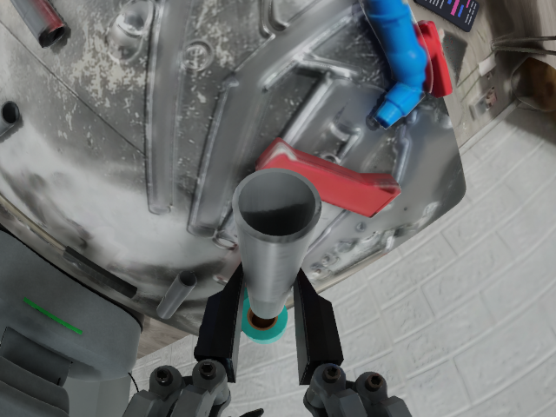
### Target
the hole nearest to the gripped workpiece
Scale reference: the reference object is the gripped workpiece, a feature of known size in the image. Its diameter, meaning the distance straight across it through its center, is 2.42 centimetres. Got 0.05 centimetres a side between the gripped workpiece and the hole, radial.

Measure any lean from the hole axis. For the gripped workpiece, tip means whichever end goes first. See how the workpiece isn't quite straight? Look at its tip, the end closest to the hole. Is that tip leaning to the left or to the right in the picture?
Left
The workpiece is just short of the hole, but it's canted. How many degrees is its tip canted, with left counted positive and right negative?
+4°
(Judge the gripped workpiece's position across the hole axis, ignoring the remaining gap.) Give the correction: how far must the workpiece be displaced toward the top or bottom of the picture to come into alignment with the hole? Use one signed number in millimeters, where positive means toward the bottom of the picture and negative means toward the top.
-6 mm
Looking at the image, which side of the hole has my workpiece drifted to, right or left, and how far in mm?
Right, 8 mm
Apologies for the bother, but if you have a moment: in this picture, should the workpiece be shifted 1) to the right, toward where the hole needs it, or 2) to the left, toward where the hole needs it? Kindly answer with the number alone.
2
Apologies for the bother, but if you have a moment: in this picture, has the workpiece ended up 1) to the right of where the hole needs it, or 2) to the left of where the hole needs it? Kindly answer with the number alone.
1
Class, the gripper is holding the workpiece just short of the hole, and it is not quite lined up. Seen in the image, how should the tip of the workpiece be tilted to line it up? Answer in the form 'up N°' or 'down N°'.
down 4°
